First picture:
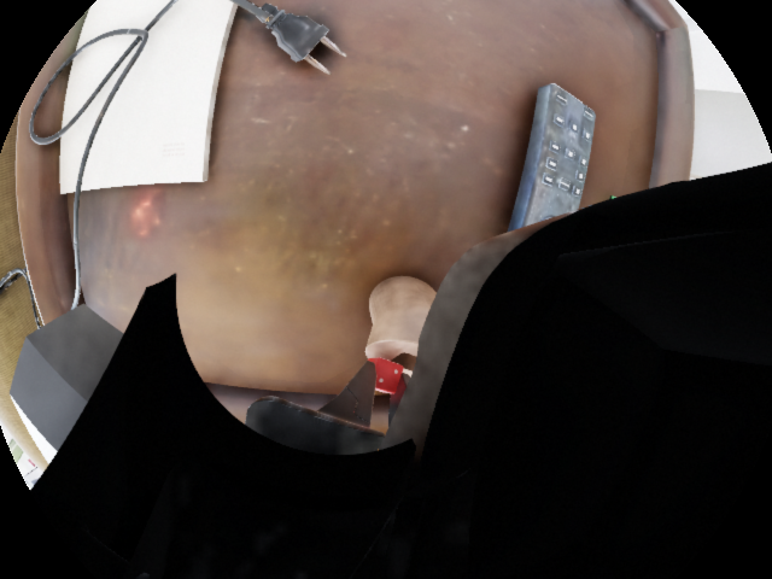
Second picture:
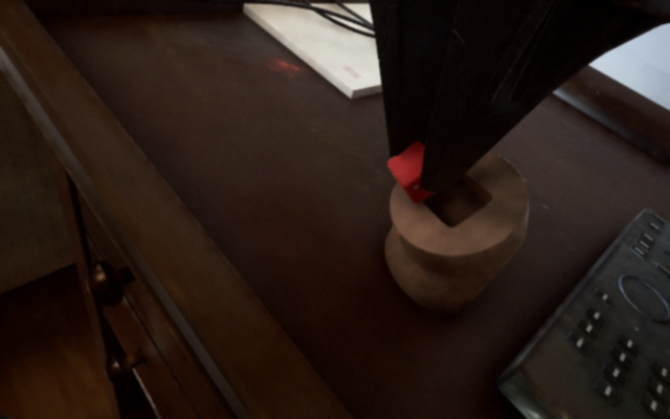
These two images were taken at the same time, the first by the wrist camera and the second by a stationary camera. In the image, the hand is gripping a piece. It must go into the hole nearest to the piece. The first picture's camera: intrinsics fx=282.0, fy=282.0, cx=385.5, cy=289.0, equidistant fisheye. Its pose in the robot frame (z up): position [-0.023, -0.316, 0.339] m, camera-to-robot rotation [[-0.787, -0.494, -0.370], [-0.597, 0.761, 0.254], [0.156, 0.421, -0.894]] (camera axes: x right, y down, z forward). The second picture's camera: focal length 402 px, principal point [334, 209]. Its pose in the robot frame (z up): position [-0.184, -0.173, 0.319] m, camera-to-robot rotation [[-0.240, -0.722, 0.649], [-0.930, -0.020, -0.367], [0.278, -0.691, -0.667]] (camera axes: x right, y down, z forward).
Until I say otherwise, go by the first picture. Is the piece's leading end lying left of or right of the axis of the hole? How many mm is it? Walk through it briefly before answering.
Leading end at [385, 361], hole at [413, 363]
Gap along the axis ≈ 1.7 mm
Pushed straight in, it lands at [386, 358]
Its miss has a component of 26.9 px left
Scale that way ≈ 2.1 px/mm
Offset = 26.9 / 2.1 = 12.8 mm
Final answer: 12.8 mm left
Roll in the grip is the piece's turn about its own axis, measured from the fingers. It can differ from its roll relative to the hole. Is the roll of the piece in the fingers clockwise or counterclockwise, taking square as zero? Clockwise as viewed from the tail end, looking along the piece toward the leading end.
clockwise
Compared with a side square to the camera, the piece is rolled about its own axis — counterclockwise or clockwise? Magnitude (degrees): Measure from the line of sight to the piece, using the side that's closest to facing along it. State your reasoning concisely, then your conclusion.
Across its leading end, its midline runs from [373, 356] to [398, 366]
Square to the camera, that would run from [371, 357] to [400, 365]
So it's rolled about 25° clockwise
Final answer: 25° clockwise
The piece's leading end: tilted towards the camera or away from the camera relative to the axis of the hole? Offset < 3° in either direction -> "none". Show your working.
If it were straight, the piece would be seen about 70° from end-on
It's seen about 81° from end-on
Its tail end leans 81 - 70 = 11° away from the camera, so its leading end points towards the camera
Final answer: towards
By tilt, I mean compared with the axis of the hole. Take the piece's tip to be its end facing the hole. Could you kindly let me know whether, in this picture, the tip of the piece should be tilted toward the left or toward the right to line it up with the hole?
The tip should be tilted toward the left.
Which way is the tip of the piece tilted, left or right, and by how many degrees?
Right, 2 degrees
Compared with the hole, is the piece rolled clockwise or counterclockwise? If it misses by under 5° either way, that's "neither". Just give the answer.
clockwise
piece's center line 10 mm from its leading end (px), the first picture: [380, 381]
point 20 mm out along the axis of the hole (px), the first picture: [404, 403]
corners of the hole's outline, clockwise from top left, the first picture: [387, 362], [403, 351], [440, 364], [421, 374]
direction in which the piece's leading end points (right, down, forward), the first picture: [0.27, -0.88, 0.40]
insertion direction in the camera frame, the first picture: [0.23, -0.79, 0.57]
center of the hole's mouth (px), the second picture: [454, 197]
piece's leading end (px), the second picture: [423, 182]
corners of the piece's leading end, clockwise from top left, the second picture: [398, 180], [430, 159], [449, 184], [415, 206]
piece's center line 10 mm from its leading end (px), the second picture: [414, 168]
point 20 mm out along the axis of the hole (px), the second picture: [448, 159]
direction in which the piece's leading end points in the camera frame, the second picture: [0.47, 0.44, 0.77]
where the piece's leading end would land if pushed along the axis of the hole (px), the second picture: [423, 185]
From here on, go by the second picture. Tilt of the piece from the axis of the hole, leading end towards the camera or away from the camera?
away
